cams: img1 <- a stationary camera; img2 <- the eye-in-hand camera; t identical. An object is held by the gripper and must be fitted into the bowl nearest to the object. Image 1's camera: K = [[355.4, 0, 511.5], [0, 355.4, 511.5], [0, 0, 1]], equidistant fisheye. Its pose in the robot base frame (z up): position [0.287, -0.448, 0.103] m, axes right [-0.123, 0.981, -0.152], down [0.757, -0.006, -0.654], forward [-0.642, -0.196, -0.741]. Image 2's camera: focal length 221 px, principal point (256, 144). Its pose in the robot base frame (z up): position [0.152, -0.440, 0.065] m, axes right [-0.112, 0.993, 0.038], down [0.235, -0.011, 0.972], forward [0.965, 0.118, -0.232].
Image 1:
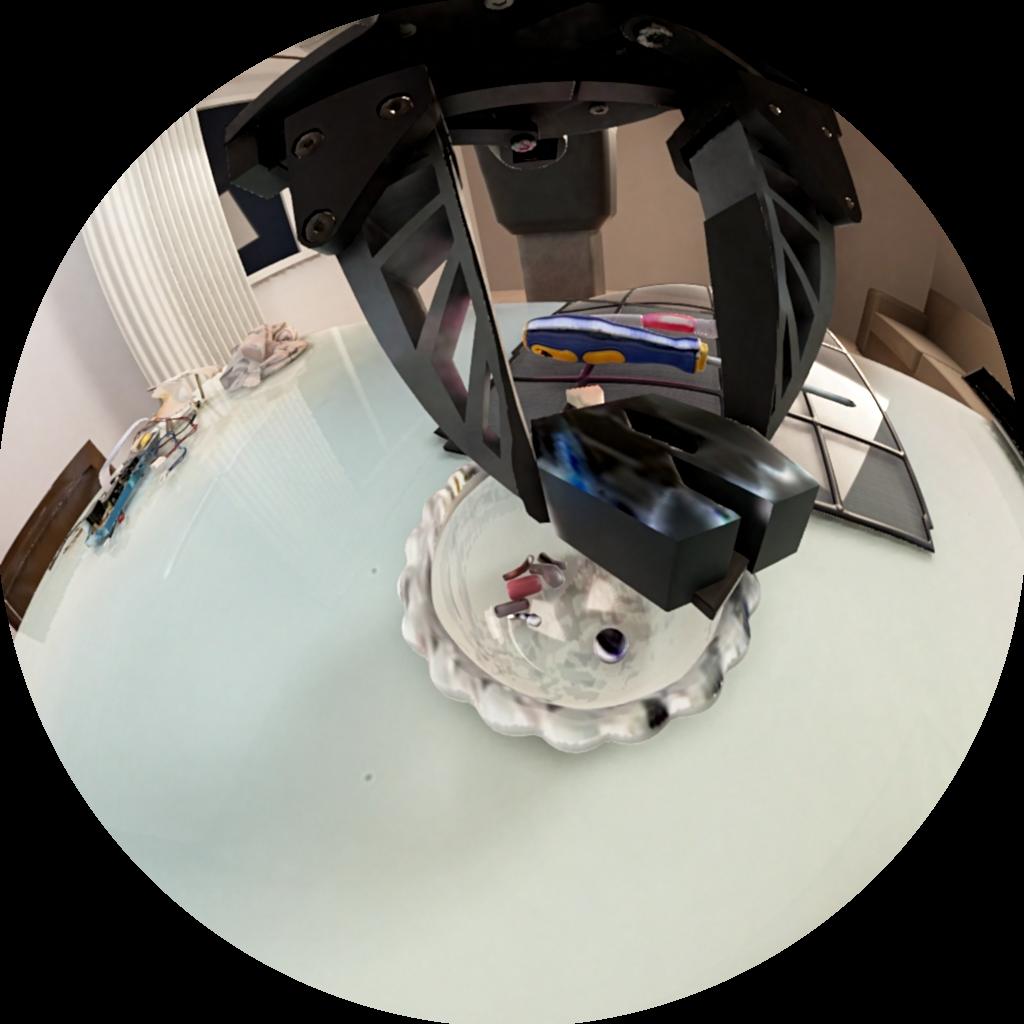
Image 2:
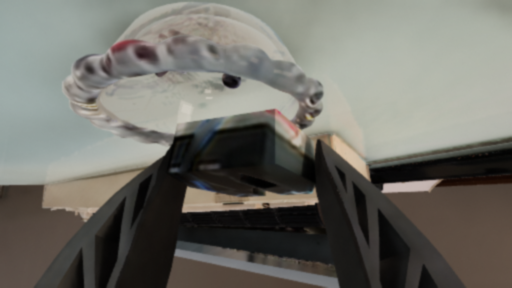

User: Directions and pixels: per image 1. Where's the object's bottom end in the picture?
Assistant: (659, 512)
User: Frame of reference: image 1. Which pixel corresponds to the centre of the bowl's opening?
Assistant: (580, 540)
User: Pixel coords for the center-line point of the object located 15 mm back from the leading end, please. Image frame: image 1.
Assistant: (664, 452)
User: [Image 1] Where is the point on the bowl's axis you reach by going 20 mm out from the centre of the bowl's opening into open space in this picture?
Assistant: (579, 477)
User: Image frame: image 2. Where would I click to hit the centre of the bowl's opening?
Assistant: (210, 125)
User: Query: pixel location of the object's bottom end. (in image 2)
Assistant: (253, 144)
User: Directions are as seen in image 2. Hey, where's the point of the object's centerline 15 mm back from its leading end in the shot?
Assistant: (253, 181)
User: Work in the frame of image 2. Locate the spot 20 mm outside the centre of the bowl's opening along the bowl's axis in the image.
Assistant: (209, 175)
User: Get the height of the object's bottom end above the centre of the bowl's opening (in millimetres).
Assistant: 8.5 mm
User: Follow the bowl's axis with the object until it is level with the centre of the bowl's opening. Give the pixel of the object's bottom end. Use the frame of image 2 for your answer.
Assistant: (252, 124)
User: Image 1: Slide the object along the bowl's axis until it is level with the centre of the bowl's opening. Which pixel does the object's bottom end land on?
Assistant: (653, 536)
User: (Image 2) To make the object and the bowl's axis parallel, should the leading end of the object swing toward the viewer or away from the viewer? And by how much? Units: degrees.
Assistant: toward, 9°
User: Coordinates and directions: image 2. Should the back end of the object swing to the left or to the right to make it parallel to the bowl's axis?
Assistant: right
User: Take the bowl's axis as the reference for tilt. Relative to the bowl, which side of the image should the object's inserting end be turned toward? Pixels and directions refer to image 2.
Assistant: Left
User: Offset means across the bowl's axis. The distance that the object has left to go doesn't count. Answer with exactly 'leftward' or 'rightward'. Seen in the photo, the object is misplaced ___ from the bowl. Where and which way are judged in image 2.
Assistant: rightward
